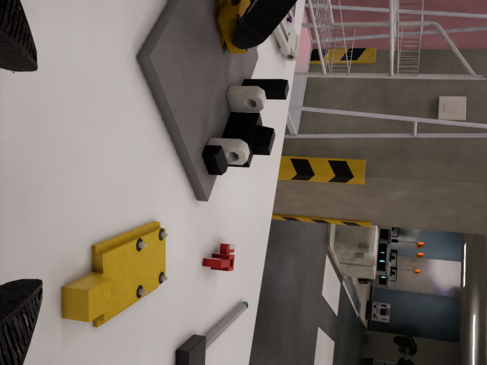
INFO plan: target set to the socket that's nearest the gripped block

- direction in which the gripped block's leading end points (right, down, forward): [-0.95, -0.06, 0.29]
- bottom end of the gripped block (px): (228, 20)
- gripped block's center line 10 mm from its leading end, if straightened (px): (237, 19)
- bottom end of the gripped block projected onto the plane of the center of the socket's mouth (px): (224, 20)
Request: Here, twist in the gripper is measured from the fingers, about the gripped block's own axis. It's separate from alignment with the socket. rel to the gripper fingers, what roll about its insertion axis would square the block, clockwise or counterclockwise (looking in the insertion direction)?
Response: clockwise
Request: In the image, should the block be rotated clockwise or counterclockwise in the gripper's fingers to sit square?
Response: clockwise
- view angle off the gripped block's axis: 71 degrees
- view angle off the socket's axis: 70 degrees
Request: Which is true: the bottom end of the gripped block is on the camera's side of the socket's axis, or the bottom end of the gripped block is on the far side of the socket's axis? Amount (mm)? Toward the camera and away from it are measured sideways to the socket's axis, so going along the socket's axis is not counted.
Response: Can't tell exactly from this view: somewhere between 8.0 mm to the camera's side and 5.0 mm to the far side. I'd look again from closer, or from another side.
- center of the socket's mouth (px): (224, 19)
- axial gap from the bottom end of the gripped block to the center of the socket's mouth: 3.5 mm
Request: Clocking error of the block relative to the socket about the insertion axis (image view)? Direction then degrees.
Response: CCW 11 deg
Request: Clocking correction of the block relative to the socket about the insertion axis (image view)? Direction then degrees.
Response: CW 11 deg
